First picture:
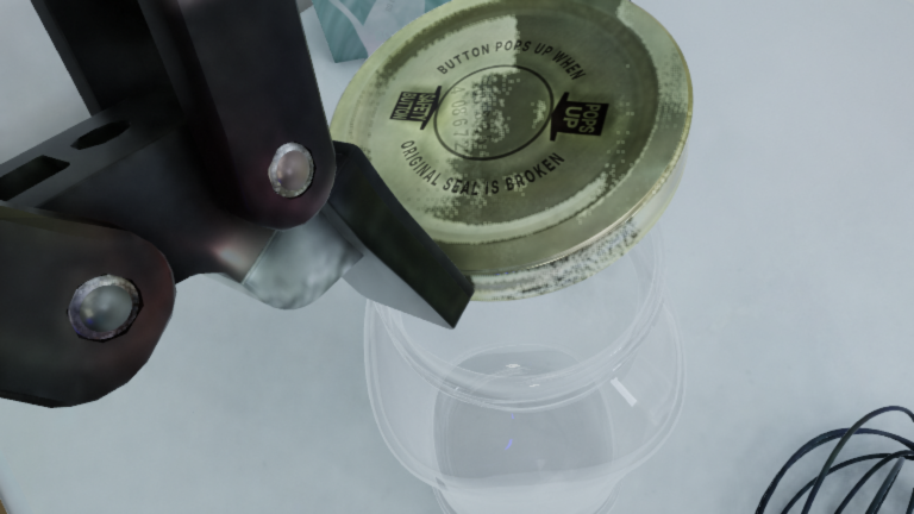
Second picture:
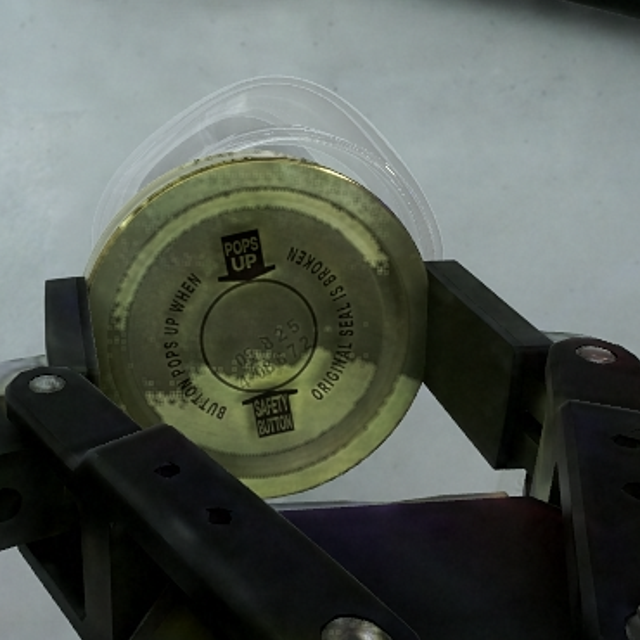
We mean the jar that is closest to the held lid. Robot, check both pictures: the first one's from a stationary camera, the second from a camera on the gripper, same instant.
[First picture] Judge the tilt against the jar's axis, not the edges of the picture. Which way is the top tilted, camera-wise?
Toward the camera.
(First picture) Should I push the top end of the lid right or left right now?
Right
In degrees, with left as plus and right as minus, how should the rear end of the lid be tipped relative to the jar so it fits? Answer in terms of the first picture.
-9°
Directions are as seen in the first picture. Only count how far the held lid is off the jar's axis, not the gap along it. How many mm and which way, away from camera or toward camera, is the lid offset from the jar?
12.9 mm away from the camera.
